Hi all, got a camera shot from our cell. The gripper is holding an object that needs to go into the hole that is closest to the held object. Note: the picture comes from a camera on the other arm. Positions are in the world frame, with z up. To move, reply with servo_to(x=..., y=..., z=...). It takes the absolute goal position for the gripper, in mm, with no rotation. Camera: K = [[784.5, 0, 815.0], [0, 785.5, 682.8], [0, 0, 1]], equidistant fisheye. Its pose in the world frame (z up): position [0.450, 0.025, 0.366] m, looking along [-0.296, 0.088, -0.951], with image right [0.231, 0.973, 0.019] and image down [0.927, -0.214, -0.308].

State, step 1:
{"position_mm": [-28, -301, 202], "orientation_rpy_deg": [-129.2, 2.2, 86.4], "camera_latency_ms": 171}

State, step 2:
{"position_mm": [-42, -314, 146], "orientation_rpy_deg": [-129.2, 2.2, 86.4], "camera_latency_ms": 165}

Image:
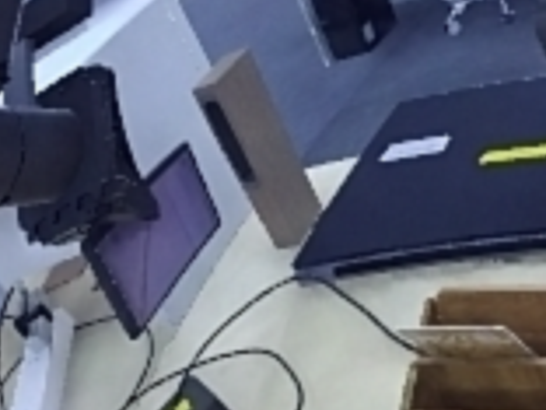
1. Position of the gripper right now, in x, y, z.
[-42, -314, 146]
